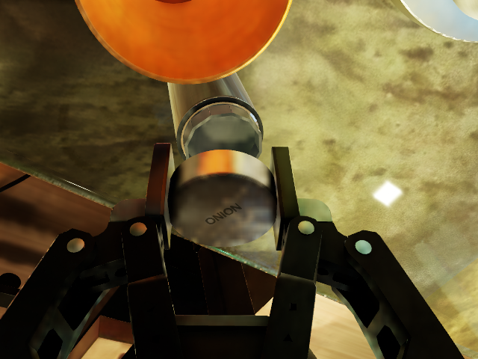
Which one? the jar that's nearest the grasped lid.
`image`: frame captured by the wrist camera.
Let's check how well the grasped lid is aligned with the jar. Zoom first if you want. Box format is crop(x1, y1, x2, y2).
crop(130, 80, 330, 280)
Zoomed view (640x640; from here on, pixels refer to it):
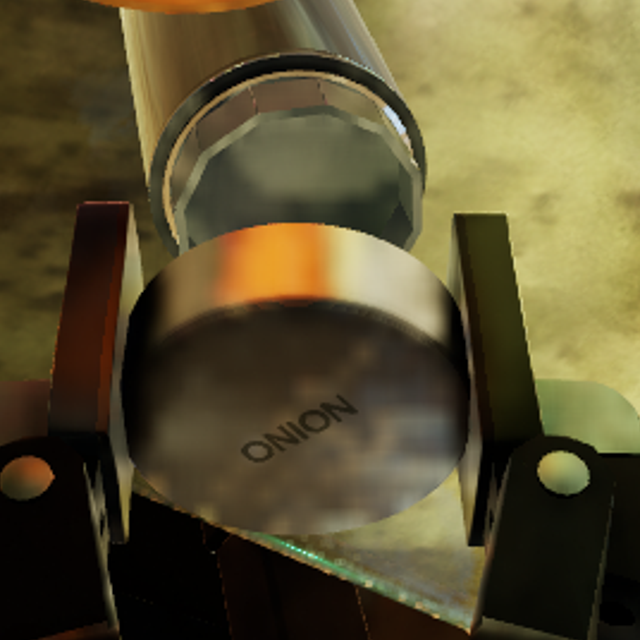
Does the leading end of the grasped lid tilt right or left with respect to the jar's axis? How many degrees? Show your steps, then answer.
Leading end at (296, 354)
10 mm back along its center line: (296, 412)
If it were straight, that would be at (310, 403)
The difference has a component of 16.2 px left
At about 8.23 px/mm, that's 16.2 / 8.23 = 2.0 mm
Its back end leans asin(2.0 / 10) = 12° that way, so its leading end points right
So: Right, 12 deg
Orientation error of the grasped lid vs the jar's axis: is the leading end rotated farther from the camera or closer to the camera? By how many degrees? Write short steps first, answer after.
Leading end at (296, 354)
10 mm back along its center line: (296, 412)
If it were straight, that would be at (310, 403)
The difference has a component of 6.1 px farther from the camera
At about 6.29 px/mm, that's 6.1 / 6.29 = 1.0 mm
Its back end leans asin(1.0 / 10) = 6° that way, so its leading end points closer to the camera
So: Closer, 6 deg
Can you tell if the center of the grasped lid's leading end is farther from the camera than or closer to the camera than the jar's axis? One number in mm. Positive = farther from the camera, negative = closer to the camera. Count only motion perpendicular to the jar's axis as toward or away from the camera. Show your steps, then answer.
Leading end at (296, 354), jar at (301, 220)
Gap along the axis ≈ 32.1 mm
Pushed straight on, it lands at (260, 223)
Its miss has a component of 8.9 px closer to the camera
Scale that way ≈ 5.78 px/mm
Offset = 8.9 / 5.78 = 1.5 mm
So: -1.5
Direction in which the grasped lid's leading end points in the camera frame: [-0.03, -0.69, 0.72]
